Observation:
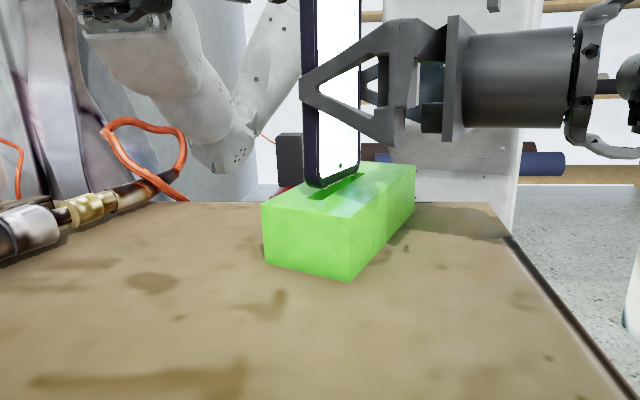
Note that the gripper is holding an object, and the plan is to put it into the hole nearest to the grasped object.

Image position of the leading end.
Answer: (334,181)
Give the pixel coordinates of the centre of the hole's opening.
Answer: (338,184)
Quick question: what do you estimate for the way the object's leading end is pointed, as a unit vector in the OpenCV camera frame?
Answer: [0.02, 0.97, 0.26]
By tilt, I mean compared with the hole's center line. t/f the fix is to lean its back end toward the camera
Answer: true
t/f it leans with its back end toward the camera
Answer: false
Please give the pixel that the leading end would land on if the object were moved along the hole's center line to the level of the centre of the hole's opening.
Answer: (335,184)
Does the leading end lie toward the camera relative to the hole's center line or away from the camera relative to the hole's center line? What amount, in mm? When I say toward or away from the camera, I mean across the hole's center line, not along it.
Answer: Hard to tell from this view: somewhere between 7.0 mm toward and 5.0 mm away. A closer look or another angle would help.
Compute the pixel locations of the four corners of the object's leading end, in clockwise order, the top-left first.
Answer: (308,189), (345,173), (357,174), (322,191)
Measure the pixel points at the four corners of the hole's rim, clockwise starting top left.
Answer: (305,198), (352,171), (366,173), (321,200)
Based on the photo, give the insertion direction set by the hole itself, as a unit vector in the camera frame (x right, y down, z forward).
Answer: [0.03, 0.95, 0.31]
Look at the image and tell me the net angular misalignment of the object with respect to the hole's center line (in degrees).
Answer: 3°
